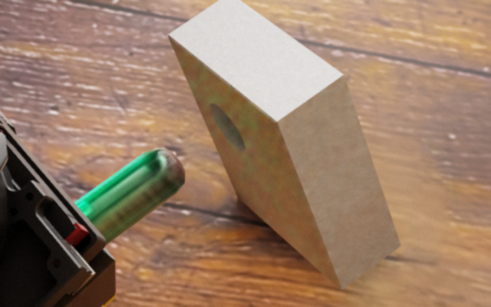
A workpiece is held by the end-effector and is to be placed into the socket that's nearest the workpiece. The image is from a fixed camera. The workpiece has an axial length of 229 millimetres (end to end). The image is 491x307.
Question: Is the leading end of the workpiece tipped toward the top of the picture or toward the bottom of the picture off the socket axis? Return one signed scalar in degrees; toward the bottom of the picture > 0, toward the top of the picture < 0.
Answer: -1
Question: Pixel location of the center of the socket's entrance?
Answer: (227, 127)
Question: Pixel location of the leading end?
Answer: (177, 160)
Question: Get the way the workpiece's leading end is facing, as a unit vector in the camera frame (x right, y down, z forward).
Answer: [0.78, -0.57, 0.26]
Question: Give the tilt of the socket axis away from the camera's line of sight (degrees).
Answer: 76
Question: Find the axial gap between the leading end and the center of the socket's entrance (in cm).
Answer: 2.2
